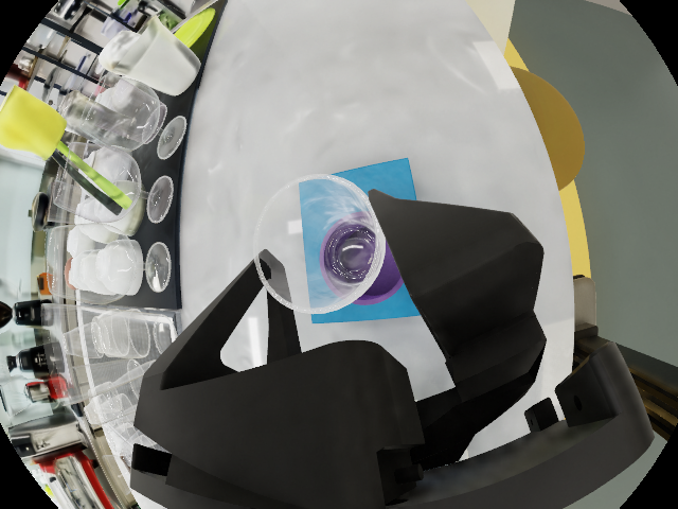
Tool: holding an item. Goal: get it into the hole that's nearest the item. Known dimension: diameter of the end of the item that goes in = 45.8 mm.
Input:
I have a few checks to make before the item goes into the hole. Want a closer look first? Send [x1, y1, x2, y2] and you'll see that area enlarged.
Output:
[240, 160, 430, 350]
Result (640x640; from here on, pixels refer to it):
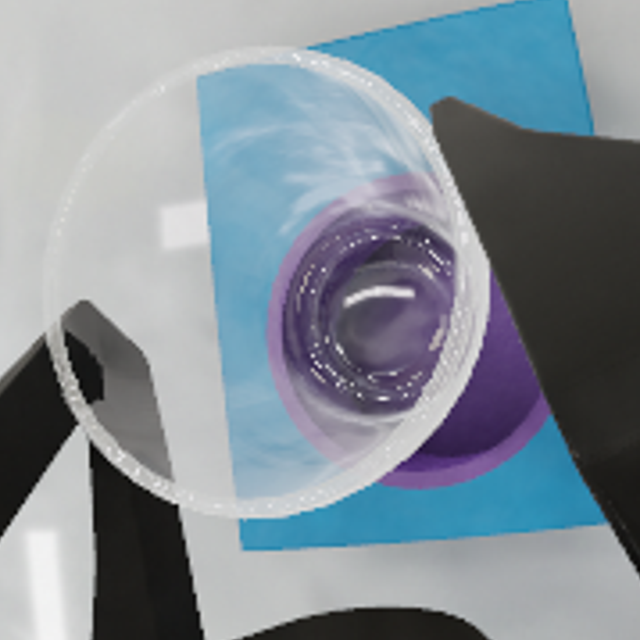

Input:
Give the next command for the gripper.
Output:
Move the item 4.8 mm right and 2.0 mm down in the image. Then guide it straight in.

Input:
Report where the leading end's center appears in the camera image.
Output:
(382, 317)

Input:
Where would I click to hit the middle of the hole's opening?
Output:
(414, 329)

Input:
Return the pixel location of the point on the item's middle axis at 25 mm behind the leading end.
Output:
(334, 302)

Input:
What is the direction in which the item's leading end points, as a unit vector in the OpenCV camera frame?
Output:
[0.33, 0.08, 0.94]

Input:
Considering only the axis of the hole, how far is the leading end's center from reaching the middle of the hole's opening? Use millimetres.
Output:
Hard to tell from nearly end-on: probably 0 to 9 mm. A side view would settle it.

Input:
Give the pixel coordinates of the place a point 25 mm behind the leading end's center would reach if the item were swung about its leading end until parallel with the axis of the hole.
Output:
(335, 304)

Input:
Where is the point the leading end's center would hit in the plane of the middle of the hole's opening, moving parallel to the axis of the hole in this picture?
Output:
(387, 318)
